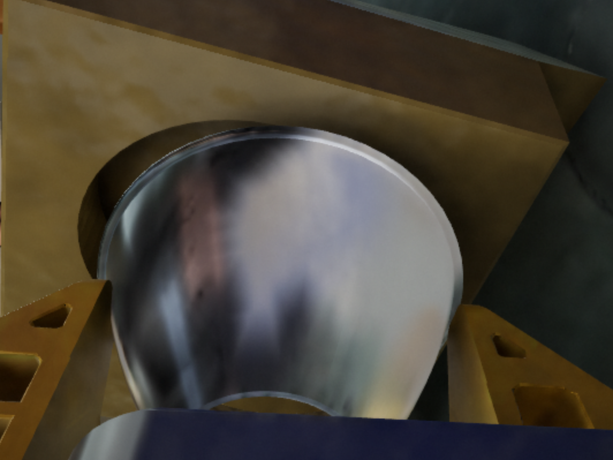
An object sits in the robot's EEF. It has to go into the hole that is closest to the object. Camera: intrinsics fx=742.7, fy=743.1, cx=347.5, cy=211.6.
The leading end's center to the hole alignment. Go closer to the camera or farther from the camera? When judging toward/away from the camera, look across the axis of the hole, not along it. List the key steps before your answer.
Leading end at [282, 290], hole at [243, 256]
Gap along the axis ≈ 18.4 mm
Pushed straight in, it lands at [287, 232]
Its miss has a component of 29.4 px closer to the camera
Scale that way ≈ 3.15 px/mm
Offset = 29.4 / 3.15 = 9.3 mm
Answer: Farther
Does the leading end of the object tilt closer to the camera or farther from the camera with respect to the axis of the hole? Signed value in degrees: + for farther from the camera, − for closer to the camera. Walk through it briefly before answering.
If it were straight, the object would be seen about 47° from end-on
It's seen about 37° from end-on
Its back end leans 47 - 37 = 10° closer to the camera, so its leading end points farther from the camera
Answer: 10
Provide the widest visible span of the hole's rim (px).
330
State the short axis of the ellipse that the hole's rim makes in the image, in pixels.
236
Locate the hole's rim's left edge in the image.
[77, 237]
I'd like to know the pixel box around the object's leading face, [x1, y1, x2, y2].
[99, 125, 461, 418]
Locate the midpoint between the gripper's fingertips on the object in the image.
[284, 304]
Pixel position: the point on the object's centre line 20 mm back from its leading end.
[276, 355]
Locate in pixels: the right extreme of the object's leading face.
[457, 310]
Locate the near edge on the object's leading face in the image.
[306, 126]
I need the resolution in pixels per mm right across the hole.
4.3
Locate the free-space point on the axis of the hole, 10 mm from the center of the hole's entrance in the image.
[239, 287]
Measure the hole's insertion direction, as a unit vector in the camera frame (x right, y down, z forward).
[0.00, -0.65, 0.76]
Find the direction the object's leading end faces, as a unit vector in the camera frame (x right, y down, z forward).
[-0.02, -0.51, 0.86]
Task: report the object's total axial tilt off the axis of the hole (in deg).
9
